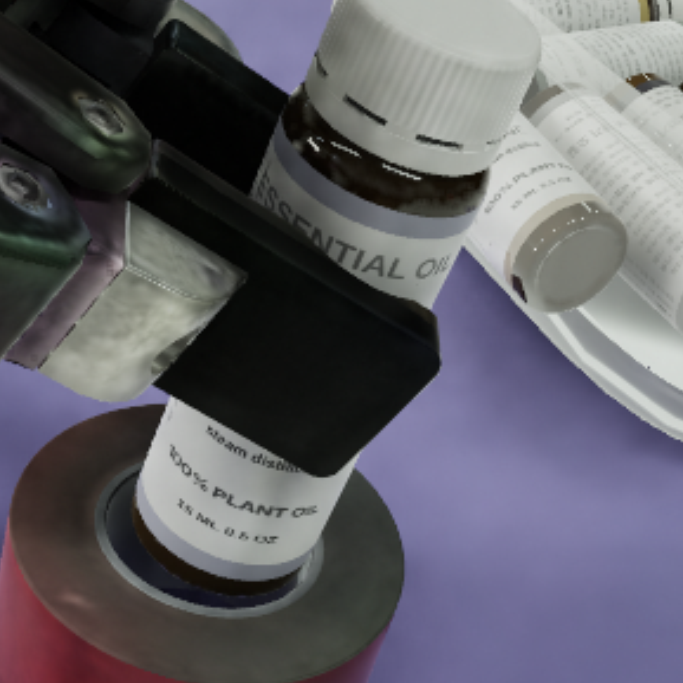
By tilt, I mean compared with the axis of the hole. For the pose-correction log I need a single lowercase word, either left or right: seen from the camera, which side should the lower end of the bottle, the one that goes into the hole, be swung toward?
right

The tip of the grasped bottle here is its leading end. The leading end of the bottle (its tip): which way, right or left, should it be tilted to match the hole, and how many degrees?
Right, 7°

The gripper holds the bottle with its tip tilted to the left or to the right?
The tip is tilted to the left.

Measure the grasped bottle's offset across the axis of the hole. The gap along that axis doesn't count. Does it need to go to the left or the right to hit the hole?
left

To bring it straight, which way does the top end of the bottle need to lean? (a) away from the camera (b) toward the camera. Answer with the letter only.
b

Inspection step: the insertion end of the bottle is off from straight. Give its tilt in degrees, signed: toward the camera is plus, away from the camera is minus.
2°

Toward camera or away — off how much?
2 mm toward the camera.

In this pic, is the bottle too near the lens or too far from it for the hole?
Too near

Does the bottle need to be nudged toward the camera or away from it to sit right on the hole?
Away from it
